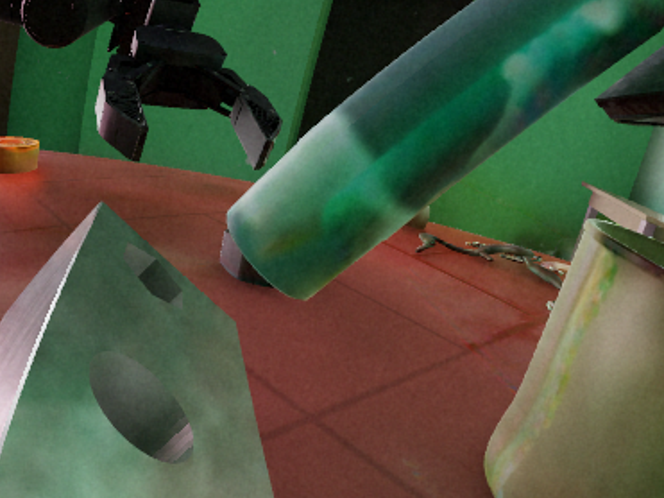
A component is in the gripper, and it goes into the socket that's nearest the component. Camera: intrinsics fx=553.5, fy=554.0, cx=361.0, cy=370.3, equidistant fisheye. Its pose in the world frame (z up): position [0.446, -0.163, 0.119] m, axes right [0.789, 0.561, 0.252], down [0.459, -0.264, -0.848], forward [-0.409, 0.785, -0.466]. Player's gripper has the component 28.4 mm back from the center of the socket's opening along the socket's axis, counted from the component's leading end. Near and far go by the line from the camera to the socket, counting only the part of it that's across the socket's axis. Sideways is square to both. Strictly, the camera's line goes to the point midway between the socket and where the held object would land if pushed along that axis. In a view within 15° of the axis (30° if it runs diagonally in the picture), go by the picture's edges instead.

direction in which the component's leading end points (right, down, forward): [-0.76, 0.59, 0.28]
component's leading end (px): [266, 256]
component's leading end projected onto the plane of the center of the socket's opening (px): [150, 364]
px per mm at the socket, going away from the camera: 3.0
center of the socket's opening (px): [143, 405]
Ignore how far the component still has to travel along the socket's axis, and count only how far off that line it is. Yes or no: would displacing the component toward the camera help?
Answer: Yes
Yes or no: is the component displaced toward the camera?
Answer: No
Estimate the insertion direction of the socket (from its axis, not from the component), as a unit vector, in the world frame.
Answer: [-0.38, -0.48, -0.79]
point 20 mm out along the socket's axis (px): [232, 322]
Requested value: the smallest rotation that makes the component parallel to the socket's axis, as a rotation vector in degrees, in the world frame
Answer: [-6, -2, 4]
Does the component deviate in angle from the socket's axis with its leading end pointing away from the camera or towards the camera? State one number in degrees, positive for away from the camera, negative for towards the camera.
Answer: 8
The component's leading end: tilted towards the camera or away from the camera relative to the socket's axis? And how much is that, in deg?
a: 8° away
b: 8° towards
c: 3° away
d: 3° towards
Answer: a
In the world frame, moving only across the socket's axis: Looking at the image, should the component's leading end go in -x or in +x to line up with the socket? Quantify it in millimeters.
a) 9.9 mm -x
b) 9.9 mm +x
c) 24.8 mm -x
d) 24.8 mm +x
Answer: b
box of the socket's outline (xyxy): [88, 351, 193, 463]
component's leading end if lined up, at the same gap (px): [274, 284]
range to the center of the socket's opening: 8.9 cm
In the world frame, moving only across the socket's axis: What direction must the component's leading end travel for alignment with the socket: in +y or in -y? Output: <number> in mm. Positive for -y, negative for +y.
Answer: 8.5
